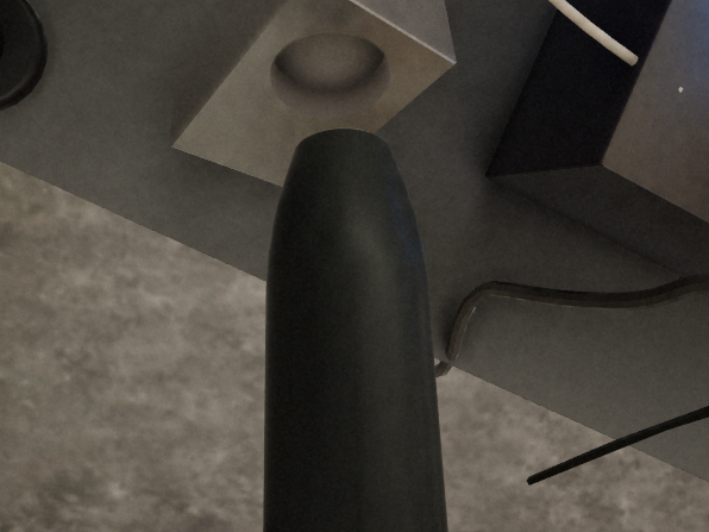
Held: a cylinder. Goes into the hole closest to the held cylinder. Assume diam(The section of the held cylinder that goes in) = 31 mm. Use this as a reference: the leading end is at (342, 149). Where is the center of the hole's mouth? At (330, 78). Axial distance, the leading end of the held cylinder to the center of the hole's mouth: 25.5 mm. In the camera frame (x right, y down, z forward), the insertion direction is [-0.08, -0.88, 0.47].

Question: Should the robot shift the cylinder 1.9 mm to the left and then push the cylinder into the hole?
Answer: Not yet. Swing the cylinder's rear end 10 degrees nearer to the camera, pivoting on its leading end. Then make that move, and guide it straight in.
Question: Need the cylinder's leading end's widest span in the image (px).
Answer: 96 px
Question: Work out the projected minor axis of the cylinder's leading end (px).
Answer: 46 px
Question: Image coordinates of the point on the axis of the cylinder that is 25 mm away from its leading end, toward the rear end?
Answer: (345, 239)
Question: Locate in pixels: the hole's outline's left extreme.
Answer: (270, 81)
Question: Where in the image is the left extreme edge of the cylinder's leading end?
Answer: (294, 150)
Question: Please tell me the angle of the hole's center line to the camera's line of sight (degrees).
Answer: 46 degrees
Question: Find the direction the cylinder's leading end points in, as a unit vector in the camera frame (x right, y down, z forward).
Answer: [-0.05, -0.95, 0.32]
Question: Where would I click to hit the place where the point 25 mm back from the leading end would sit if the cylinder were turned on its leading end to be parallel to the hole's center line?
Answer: (348, 231)
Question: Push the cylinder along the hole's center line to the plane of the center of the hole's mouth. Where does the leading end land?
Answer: (337, 76)
